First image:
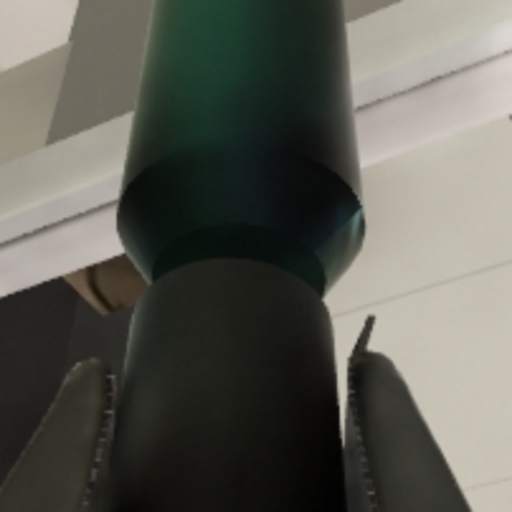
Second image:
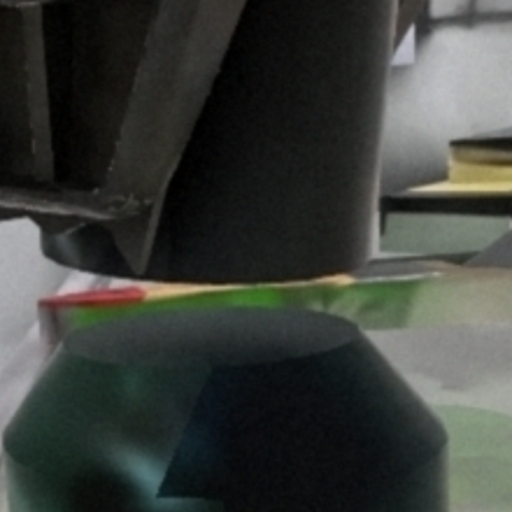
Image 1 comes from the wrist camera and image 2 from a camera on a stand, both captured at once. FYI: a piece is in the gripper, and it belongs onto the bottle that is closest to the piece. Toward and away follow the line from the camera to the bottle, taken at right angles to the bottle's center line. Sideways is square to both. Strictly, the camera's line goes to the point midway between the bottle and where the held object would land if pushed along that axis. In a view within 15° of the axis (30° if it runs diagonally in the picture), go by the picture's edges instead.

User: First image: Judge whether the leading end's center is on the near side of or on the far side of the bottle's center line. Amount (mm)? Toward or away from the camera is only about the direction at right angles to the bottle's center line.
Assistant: Far side, 0.5 mm
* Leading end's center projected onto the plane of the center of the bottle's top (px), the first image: (233, 283)
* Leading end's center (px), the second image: (197, 248)
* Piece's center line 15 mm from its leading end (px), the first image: (226, 473)
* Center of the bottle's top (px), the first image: (238, 281)
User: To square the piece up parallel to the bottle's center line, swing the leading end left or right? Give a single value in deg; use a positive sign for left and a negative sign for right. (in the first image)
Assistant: 0
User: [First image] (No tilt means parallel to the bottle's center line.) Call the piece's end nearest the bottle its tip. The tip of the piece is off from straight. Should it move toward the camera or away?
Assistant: toward
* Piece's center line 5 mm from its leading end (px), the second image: (201, 175)
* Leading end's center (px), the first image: (231, 332)
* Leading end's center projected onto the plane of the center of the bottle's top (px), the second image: (201, 331)
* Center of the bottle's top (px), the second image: (204, 333)
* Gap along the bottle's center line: 5.8 mm
